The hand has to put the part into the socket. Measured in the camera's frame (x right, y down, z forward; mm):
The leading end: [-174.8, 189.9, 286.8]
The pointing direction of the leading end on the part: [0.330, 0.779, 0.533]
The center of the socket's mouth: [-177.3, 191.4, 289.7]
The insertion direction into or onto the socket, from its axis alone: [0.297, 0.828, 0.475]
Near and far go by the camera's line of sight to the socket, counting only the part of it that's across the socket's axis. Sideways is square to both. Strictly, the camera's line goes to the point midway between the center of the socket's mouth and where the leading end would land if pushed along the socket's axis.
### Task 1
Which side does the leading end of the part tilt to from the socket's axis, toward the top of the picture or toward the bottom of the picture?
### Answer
Up

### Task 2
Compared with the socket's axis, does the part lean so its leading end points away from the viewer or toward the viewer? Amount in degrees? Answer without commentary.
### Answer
0 deg

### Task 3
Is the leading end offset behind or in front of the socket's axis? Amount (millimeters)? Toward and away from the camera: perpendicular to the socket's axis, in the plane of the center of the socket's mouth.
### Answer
3.6 mm in front
